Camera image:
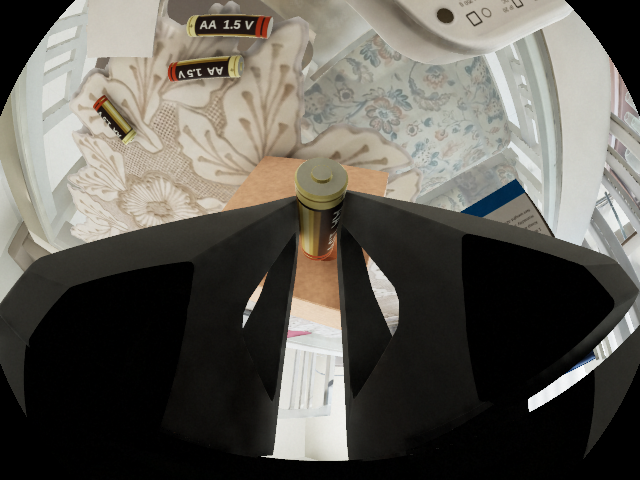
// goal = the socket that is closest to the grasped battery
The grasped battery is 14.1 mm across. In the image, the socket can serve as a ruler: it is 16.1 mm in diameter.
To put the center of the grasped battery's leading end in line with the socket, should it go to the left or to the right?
right
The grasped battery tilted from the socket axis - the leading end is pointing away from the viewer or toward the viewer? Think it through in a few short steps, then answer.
If it were straight, the grasped battery would be seen about 35° from end-on
It's seen about 22° from end-on
Its rear end leans 35 - 22 = 13° toward the viewer, so its leading end points away from the viewer
So: away
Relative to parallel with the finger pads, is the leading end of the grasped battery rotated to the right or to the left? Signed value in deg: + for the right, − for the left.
0
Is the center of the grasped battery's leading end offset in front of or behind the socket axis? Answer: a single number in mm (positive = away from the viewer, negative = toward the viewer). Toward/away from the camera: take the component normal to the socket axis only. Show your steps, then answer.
Leading end at [316, 246], socket at [326, 247]
Gap along the axis ≈ 11.4 mm
Pushed straight in, it lands at [319, 259]
Its miss has a component of 11.0 px toward the viewer
Scale that way ≈ 1.71 px/mm
Offset = 11.0 / 1.71 = 6.4 mm
So: -6.4
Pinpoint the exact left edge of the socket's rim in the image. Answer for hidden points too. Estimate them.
[310, 249]
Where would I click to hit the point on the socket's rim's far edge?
[324, 234]
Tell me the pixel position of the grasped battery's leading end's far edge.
[315, 231]
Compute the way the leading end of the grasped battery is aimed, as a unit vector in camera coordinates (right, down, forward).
[-0.04, 0.40, 0.92]
